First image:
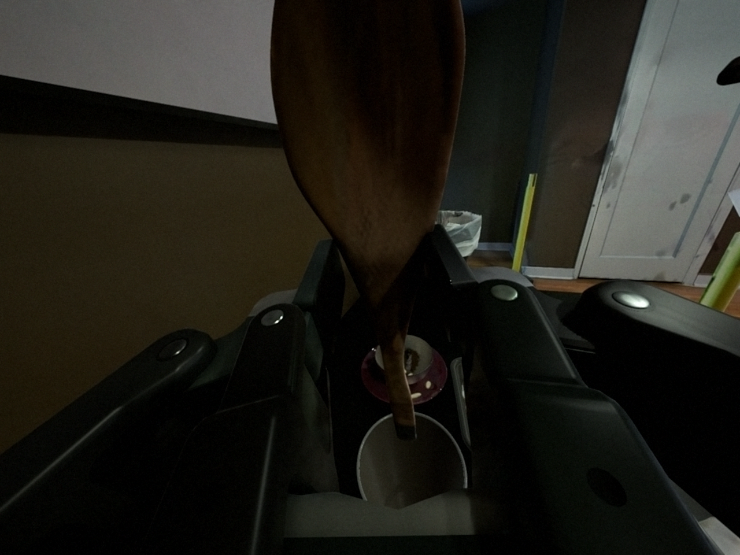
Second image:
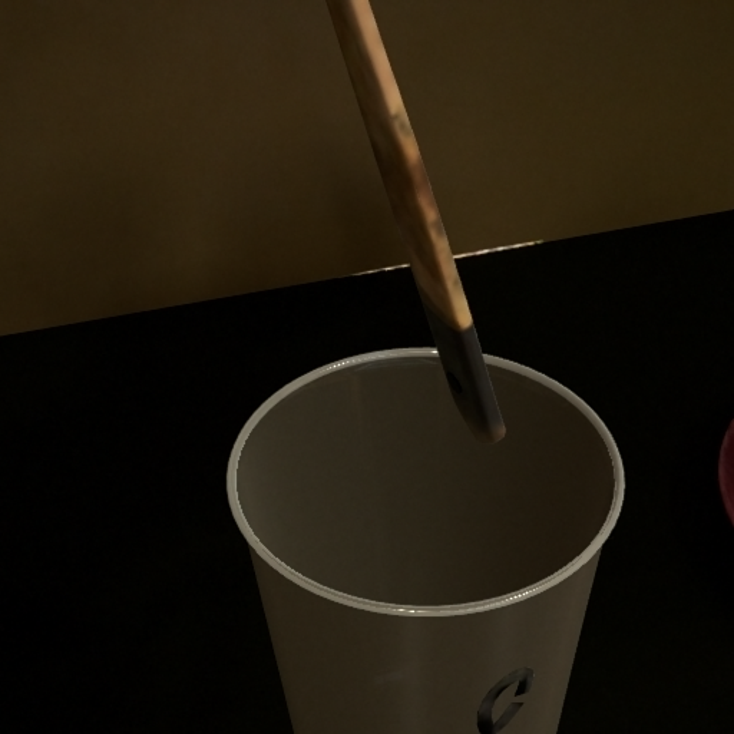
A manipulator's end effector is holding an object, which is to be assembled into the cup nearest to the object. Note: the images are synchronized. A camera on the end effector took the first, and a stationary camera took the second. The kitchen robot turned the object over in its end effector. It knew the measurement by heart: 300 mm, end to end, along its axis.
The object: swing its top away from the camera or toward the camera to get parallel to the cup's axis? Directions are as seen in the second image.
Away

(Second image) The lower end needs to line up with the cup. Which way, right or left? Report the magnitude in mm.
15.2 mm left

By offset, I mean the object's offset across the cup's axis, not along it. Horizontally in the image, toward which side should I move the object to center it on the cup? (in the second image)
The left.

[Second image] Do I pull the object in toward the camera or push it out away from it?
Pull it in toward the camera, 11.5 mm.
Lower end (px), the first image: (408, 438)
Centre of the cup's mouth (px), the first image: (409, 461)
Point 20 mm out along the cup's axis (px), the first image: (408, 447)
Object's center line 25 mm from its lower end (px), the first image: (407, 430)
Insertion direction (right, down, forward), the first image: [0.12, 0.91, 0.40]
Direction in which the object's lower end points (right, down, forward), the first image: [0.14, 0.76, 0.63]
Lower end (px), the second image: (486, 433)
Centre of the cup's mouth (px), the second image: (424, 464)
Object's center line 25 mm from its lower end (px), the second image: (466, 366)
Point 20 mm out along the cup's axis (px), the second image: (424, 401)
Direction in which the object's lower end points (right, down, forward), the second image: [0.25, 0.67, 0.70]
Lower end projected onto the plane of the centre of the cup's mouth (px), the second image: (486, 435)
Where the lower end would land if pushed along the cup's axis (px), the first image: (408, 439)
